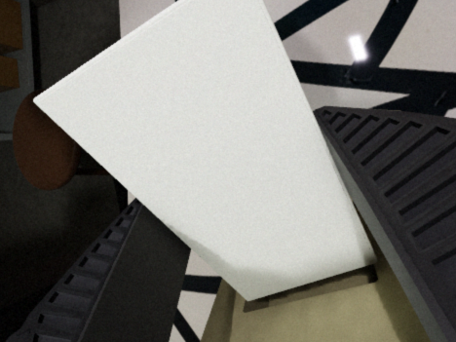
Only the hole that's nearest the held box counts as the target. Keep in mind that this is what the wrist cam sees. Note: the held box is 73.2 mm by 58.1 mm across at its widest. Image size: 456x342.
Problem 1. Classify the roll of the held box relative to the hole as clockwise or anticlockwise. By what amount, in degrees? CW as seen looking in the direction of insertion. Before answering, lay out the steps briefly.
Across its leading end, its midline runs from (243, 234) to (345, 196)
Matched to the hole, that would run from (243, 229) to (347, 201)
So it's rolled about 7° anticlockwise
Final answer: 7° anticlockwise

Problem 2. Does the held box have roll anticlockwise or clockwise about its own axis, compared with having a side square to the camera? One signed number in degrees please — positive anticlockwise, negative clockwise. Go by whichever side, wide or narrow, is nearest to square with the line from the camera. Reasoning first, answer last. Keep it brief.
Across its leading end, its midline runs from (243, 234) to (345, 196)
Square to the camera, that would run from (245, 245) to (338, 186)
So it's rolled about 15° clockwise
Final answer: -15

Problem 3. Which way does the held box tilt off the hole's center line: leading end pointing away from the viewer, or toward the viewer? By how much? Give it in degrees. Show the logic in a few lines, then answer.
If it were straight, the held box would be seen about 61° from end-on
It's seen about 42° from end-on
Its rear end leans 61 - 42 = 19° toward the viewer, so its leading end points away from the viewer
Final answer: 19° away
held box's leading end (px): (291, 216)
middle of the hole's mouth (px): (304, 237)
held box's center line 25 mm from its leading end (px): (272, 185)
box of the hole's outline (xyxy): [242, 181, 379, 313]
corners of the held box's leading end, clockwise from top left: (241, 189), (324, 153), (379, 263), (247, 303)
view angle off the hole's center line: 56°
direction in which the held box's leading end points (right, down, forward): [0.49, 0.72, 0.50]
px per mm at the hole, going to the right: 1.9
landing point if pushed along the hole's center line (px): (304, 236)
